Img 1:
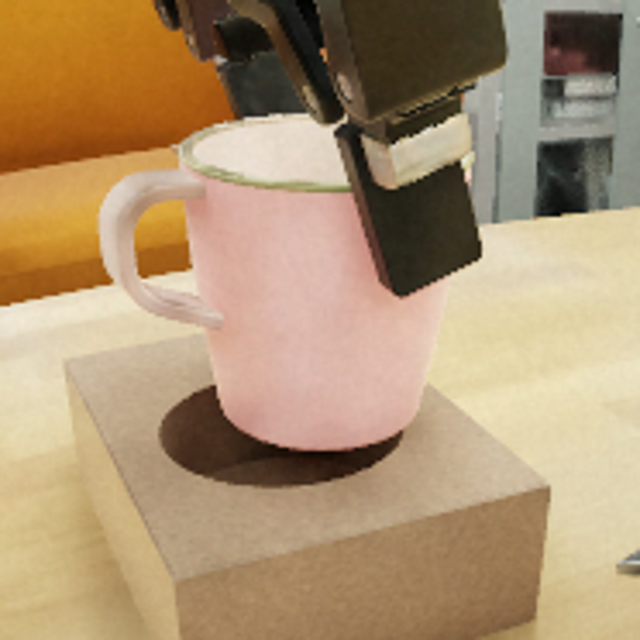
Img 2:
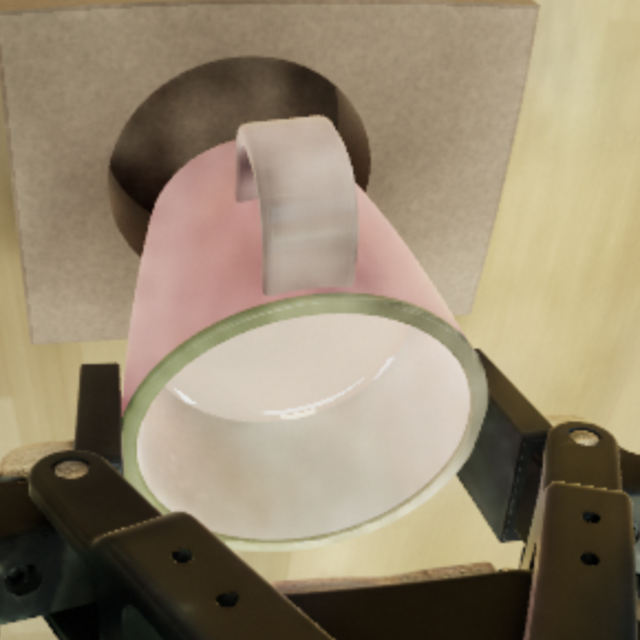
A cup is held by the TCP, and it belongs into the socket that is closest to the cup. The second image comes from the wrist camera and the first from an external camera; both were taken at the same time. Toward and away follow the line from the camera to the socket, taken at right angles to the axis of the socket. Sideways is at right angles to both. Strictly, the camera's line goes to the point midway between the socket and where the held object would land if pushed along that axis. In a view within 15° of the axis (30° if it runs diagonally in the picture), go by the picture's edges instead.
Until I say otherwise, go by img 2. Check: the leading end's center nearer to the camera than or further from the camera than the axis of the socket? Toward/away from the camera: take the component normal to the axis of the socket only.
Further
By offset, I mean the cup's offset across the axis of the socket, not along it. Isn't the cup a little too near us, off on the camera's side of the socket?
No
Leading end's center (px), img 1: (319, 403)
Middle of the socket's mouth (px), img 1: (281, 424)
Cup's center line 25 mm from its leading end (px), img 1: (321, 311)
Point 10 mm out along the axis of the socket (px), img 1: (280, 387)
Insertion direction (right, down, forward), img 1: [0.00, 0.85, 0.53]
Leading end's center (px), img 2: (255, 227)
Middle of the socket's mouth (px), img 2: (242, 181)
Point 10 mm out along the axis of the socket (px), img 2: (250, 204)
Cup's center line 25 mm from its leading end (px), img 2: (272, 296)
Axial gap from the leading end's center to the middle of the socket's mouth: 1.7 mm
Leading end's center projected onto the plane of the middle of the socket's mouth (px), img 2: (254, 223)
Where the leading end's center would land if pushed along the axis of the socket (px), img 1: (319, 409)
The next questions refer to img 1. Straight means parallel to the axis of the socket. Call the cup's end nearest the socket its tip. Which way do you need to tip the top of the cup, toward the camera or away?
away
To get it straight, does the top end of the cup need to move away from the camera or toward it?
Away
